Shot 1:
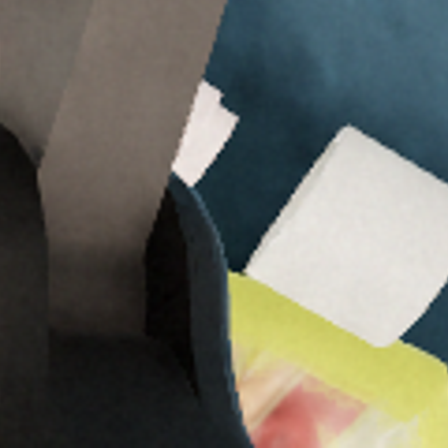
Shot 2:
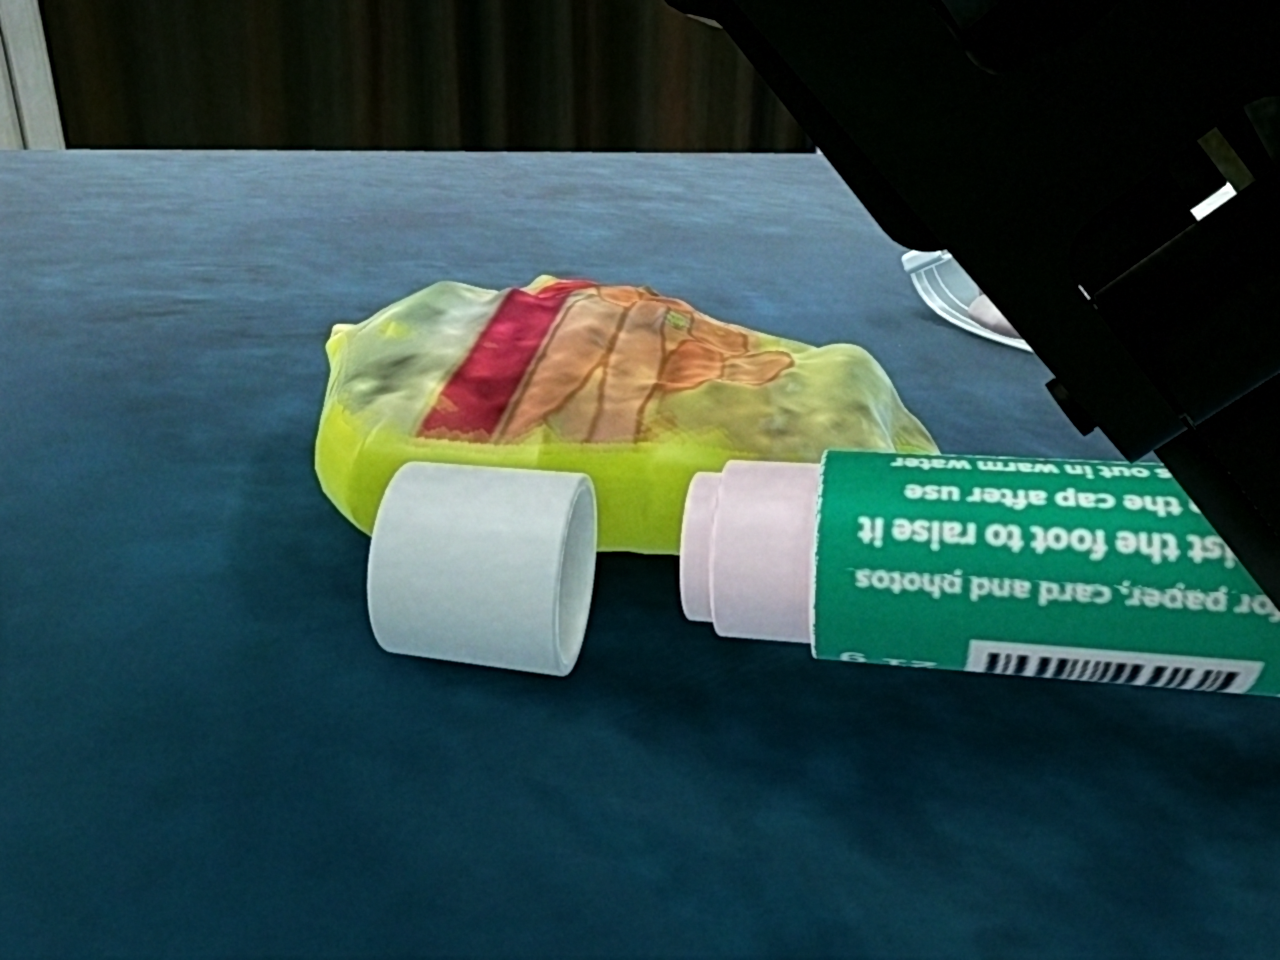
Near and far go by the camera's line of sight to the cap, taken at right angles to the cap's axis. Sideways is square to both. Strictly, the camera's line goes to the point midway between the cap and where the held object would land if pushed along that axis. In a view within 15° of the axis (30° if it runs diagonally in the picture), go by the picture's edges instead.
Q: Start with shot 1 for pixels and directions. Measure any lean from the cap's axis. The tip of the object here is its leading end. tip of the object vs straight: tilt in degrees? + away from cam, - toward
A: +6°
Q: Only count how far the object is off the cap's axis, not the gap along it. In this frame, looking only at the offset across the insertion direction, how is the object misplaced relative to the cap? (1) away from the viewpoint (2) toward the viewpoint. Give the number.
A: 2
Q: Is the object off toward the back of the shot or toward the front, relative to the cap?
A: Toward the front
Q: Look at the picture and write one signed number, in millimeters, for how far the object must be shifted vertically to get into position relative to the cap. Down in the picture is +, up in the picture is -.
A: -4.0 mm
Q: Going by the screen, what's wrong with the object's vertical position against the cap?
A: It's low
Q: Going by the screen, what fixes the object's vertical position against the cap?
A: Bring it higher
